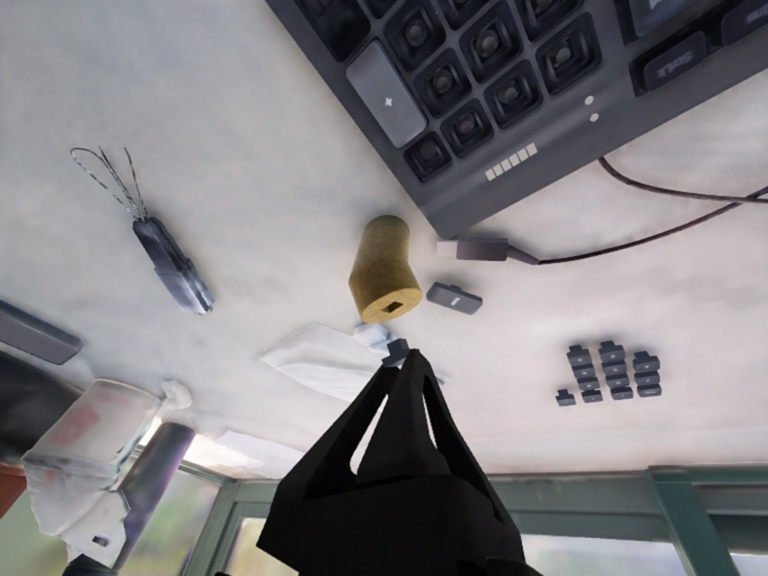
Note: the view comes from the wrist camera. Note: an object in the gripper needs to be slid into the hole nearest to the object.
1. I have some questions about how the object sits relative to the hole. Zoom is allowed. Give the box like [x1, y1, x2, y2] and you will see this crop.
[330, 300, 430, 400]
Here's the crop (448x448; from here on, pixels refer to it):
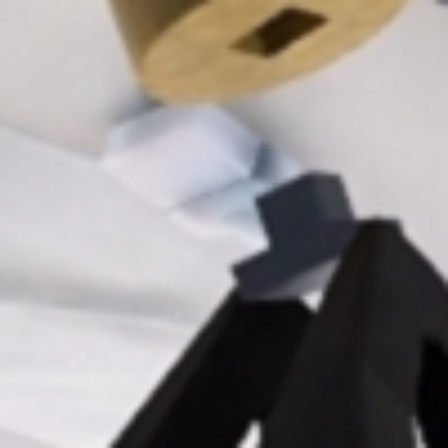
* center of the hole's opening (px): (279, 33)
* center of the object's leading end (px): (297, 186)
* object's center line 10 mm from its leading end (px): (324, 265)
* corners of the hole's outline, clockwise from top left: (225, 48), (290, 5), (332, 18), (269, 58)
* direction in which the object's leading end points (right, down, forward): [-0.31, -0.87, 0.38]
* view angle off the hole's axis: 68 degrees
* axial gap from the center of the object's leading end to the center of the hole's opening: 13.3 mm
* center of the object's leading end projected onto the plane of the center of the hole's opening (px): (258, 90)
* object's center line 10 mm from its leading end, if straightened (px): (328, 262)
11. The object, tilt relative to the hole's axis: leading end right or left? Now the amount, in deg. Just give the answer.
right, 3 degrees
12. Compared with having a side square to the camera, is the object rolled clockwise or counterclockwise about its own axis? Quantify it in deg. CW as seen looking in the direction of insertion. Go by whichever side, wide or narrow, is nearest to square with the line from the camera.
Unclear from this view: probably between 11 degrees counterclockwise and 41 degrees counterclockwise. A closer look or another angle would help.
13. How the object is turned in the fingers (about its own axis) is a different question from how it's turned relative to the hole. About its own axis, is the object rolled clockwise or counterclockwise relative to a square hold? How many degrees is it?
Can't tell exactly from this view: probably between 6 degrees clockwise and 24 degrees counterclockwise. A closer look or another angle would help.
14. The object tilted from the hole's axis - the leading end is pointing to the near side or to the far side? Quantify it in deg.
near side, 3 degrees
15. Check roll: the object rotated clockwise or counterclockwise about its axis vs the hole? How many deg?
Hard to tell from this view: probably between 8 degrees clockwise and 22 degrees counterclockwise. A closer look or another angle would help.
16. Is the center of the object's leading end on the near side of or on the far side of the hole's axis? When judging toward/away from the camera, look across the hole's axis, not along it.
far side
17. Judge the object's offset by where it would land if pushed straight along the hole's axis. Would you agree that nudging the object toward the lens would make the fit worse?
No
